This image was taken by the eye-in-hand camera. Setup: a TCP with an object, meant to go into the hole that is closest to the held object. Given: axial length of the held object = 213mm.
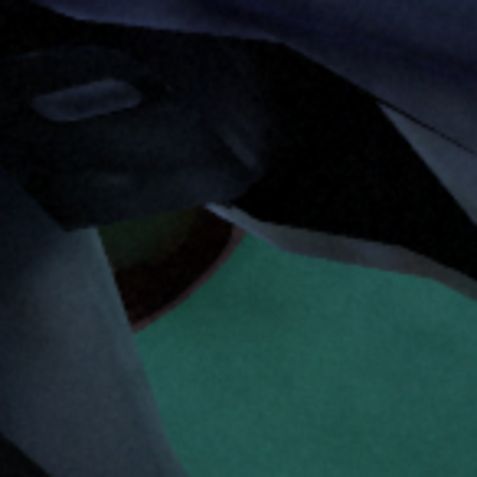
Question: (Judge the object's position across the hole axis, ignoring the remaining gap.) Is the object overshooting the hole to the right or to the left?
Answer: right
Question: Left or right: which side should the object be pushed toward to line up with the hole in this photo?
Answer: left
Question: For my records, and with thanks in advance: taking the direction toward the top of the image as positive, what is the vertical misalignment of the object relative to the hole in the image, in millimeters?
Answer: +2.0 mm
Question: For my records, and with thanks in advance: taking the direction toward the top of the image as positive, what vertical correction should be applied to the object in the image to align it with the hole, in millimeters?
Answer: -2.0 mm
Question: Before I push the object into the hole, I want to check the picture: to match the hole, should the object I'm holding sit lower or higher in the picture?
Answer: lower
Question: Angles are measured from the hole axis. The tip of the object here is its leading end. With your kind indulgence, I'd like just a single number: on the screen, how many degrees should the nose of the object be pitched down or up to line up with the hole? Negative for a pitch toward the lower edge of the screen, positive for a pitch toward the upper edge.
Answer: +7°
